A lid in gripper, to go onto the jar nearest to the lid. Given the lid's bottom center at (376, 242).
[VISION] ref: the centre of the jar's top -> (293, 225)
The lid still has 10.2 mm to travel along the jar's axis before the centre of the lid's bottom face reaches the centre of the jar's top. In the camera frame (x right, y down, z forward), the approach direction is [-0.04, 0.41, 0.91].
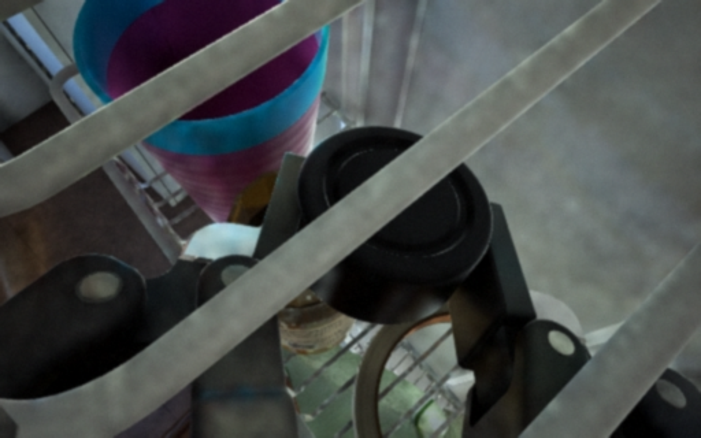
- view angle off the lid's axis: 38°
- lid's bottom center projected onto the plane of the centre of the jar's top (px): (373, 256)
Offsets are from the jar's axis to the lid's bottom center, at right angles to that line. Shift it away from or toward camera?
Away
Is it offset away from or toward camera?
Toward
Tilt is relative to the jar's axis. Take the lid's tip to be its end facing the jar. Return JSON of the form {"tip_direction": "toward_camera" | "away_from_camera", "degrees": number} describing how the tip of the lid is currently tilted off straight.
{"tip_direction": "toward_camera", "degrees": 13}
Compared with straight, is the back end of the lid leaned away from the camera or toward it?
Away from the camera
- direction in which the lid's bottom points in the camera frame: [-0.21, 0.59, 0.78]
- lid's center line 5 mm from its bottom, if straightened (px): (378, 235)
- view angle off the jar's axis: 24°
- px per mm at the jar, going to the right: 3.7
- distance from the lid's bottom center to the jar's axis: 0.0235 m
